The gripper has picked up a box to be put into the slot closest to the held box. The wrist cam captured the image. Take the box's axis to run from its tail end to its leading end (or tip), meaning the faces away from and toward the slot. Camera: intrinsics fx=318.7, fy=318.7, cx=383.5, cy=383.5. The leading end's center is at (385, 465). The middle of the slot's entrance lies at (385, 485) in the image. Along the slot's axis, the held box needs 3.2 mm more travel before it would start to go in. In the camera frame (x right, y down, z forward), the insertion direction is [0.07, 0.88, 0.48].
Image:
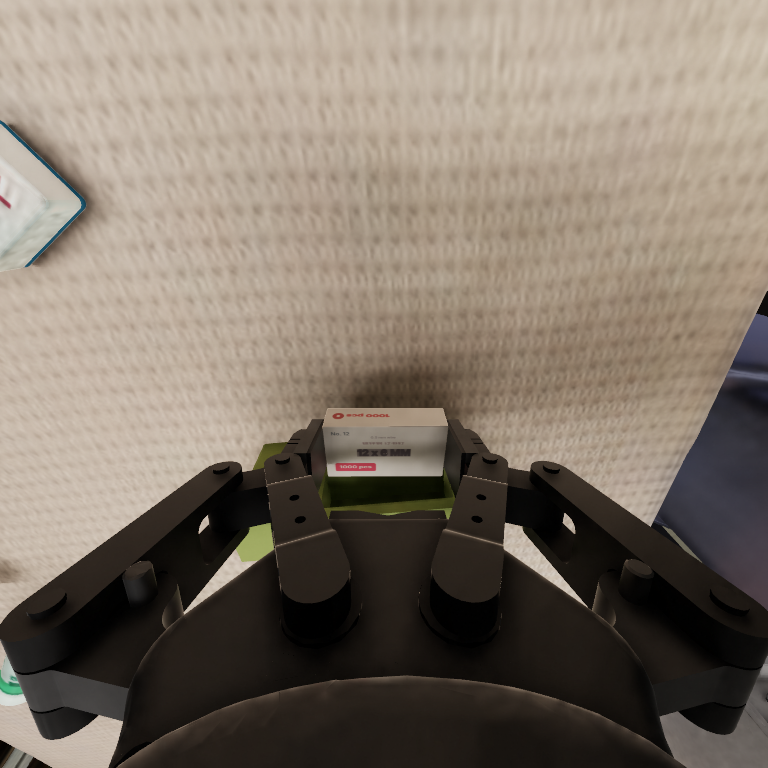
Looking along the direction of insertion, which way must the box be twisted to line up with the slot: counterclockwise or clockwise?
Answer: counterclockwise

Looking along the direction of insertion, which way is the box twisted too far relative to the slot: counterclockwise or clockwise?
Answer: clockwise

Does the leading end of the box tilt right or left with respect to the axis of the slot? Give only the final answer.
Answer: Left

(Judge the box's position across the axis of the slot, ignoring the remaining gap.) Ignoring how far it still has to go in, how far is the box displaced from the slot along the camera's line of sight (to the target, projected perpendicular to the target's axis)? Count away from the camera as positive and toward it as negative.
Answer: +10.2 mm

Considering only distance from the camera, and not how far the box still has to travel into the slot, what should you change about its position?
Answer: Move it closer to the camera

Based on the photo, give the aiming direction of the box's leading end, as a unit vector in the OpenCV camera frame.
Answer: [0.00, 0.87, 0.49]

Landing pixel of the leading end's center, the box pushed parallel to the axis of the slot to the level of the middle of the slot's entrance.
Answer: (385, 470)
